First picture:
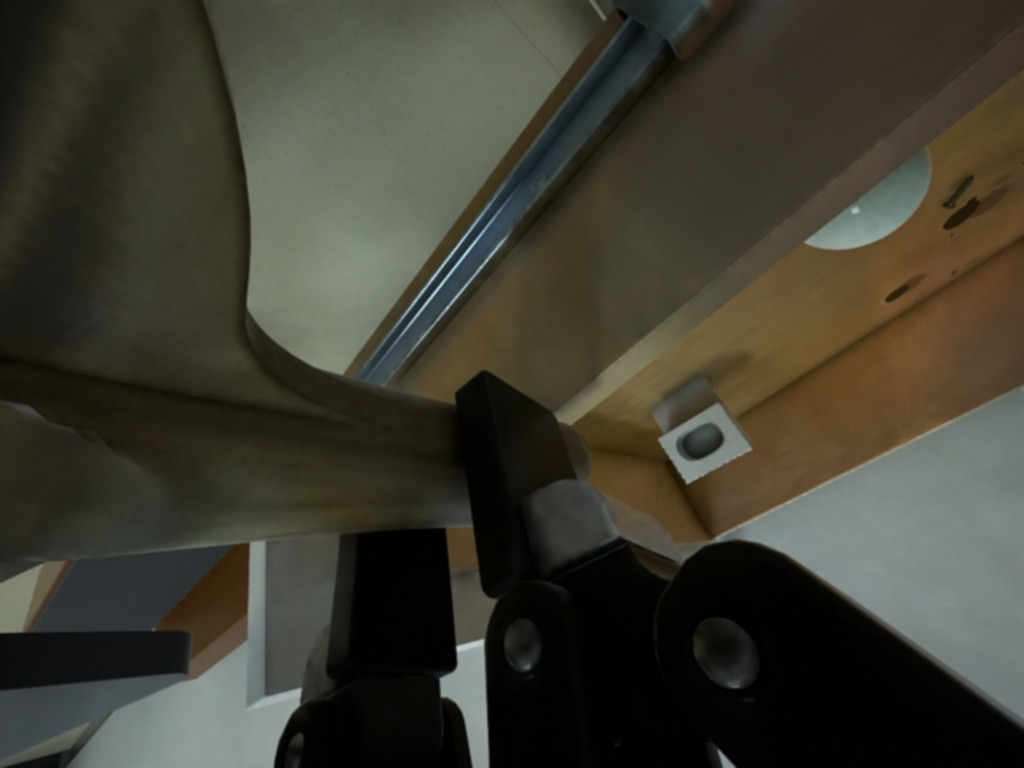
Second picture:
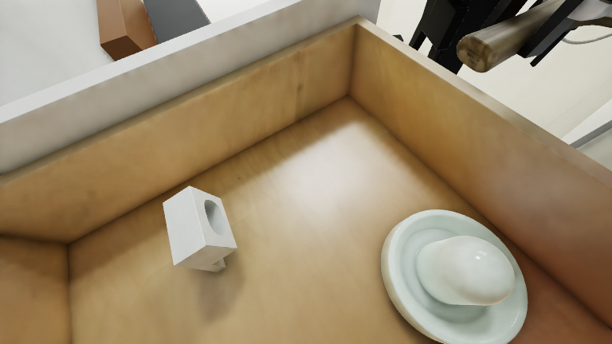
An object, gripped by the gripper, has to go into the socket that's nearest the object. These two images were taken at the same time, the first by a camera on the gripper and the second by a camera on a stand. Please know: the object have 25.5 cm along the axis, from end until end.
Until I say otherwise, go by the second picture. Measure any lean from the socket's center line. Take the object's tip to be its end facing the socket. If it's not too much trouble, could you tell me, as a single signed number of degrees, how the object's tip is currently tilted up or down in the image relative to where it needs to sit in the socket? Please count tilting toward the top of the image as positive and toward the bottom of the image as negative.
+7°
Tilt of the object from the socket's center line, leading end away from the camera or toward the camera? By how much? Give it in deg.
Toward, 3°
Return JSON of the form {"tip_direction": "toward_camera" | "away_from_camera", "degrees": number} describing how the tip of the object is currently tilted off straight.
{"tip_direction": "toward_camera", "degrees": 3}
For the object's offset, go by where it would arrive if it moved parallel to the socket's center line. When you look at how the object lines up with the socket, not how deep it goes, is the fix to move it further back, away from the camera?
Yes
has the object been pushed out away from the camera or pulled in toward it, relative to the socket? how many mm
pulled in toward the camera, 2.9 mm
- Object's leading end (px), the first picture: (537, 474)
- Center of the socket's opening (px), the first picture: (699, 441)
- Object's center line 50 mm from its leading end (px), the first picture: (393, 463)
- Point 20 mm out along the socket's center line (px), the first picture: (693, 442)
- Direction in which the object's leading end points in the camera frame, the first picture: [0.54, 0.21, 0.81]
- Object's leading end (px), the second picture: (472, 55)
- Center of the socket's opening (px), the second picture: (215, 217)
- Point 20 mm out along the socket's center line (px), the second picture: (236, 204)
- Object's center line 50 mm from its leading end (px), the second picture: (531, 27)
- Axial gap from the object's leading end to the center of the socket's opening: 234.1 mm
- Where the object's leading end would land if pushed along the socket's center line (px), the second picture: (214, 219)
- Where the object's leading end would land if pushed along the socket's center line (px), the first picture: (703, 442)
